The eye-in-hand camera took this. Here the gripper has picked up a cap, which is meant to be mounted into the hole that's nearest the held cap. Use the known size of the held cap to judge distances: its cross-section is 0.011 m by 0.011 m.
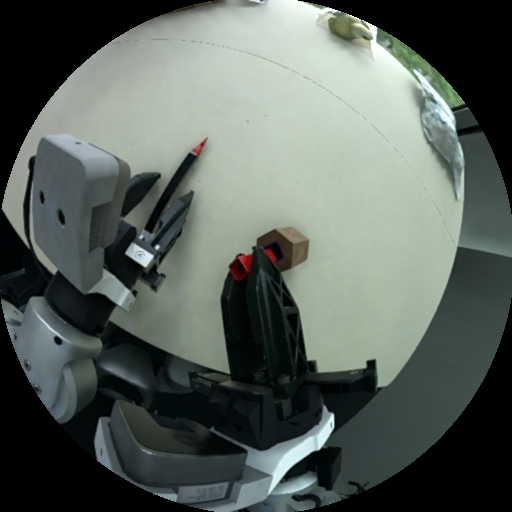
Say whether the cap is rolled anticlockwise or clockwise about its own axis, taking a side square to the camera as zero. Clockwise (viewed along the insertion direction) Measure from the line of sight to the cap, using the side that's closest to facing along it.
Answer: Anticlockwise
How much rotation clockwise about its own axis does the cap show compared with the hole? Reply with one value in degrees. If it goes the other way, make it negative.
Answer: -11.3
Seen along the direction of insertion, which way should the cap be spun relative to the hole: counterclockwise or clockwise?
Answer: It should be spun clockwise.
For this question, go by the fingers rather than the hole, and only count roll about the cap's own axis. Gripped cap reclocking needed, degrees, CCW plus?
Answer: -12.1°
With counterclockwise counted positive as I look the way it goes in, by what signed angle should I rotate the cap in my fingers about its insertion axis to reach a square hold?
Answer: -12.1°
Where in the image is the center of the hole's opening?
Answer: (273, 252)
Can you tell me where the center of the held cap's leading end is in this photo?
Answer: (269, 257)
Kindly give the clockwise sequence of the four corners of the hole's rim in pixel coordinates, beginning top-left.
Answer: (263, 248), (276, 241), (283, 257), (269, 263)
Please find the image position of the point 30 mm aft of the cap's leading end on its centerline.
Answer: (243, 267)
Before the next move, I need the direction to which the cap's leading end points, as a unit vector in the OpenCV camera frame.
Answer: [0.55, -0.17, 0.81]
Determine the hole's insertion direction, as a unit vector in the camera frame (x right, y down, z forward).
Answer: [0.56, -0.16, 0.81]
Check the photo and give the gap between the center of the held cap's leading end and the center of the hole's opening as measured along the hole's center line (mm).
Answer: 7.2 mm
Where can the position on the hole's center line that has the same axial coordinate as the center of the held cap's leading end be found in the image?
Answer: (268, 254)
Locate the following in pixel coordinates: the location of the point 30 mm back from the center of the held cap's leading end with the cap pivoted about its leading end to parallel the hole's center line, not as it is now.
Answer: (242, 266)
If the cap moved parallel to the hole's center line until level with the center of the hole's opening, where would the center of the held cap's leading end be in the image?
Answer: (274, 256)
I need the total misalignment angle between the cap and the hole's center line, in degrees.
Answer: 0.9 degrees
